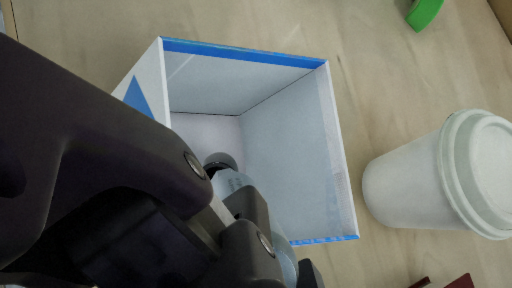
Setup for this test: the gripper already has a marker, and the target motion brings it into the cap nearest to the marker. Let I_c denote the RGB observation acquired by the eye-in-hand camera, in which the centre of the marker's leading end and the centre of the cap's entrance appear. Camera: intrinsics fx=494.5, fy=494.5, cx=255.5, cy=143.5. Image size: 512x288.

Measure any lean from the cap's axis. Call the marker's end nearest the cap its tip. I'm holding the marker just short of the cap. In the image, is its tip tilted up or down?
Down
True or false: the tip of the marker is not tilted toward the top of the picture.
True
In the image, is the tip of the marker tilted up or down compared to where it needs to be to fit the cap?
down
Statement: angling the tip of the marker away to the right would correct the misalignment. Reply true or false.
true
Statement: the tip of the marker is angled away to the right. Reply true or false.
false
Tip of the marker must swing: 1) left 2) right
2
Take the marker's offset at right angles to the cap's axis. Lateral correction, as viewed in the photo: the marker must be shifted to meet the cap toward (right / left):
Left
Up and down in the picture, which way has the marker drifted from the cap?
Up
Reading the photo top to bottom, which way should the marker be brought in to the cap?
Toward the bottom
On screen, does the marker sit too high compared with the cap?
Yes
